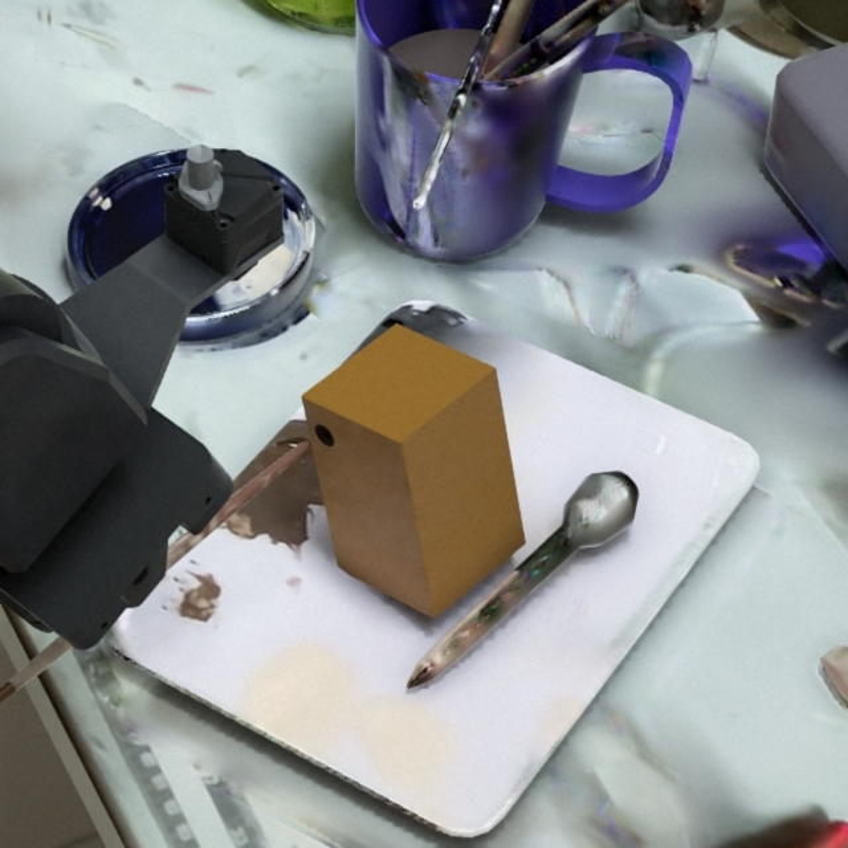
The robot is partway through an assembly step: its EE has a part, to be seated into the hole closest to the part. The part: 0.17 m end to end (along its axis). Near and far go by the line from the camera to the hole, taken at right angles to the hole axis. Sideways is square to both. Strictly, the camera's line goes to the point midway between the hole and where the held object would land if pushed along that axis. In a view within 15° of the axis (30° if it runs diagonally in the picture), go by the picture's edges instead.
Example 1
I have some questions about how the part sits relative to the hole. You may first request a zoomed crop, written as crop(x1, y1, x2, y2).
crop(220, 390, 360, 530)
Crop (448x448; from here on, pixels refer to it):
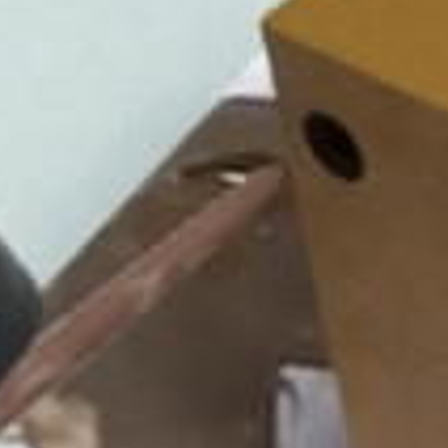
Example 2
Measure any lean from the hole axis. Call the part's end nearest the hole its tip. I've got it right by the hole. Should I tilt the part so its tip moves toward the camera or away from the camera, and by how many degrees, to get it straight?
Tip away from the camera, 3°
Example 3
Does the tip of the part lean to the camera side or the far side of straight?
It leans to the camera side, by 3°.
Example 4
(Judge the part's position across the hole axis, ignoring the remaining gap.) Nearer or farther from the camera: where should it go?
nearer
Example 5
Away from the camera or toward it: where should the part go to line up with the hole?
Toward it
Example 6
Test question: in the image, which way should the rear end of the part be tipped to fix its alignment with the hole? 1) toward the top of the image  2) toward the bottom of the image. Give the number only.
1
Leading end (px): (280, 171)
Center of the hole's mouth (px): (333, 146)
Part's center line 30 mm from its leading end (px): (68, 345)
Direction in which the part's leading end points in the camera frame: [0.68, -0.57, 0.47]
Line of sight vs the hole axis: 60°
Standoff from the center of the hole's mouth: 4 mm
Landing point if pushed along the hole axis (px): (306, 151)
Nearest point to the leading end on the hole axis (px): (307, 166)
